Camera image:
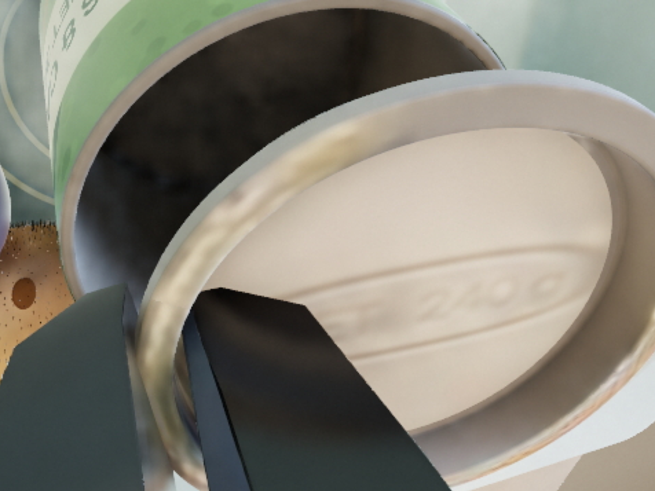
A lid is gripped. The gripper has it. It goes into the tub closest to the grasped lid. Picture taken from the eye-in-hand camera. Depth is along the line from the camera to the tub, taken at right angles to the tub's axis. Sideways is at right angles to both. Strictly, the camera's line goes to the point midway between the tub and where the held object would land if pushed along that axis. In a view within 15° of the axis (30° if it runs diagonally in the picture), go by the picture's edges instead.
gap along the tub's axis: 13.8 mm
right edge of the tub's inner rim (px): (510, 125)
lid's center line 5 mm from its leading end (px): (410, 333)
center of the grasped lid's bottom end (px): (395, 306)
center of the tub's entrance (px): (306, 238)
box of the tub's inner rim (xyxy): [76, 7, 510, 378]
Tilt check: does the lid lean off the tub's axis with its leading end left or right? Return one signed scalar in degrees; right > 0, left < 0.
+2
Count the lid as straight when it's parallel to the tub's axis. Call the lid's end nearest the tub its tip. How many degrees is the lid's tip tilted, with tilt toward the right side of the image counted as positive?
2°
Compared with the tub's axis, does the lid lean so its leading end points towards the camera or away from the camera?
away
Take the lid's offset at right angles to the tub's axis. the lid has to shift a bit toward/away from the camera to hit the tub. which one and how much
toward, 4.1 mm
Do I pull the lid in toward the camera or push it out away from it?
Pull it in toward the camera, 4.1 mm.
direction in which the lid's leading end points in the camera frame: [-0.21, -0.68, 0.70]
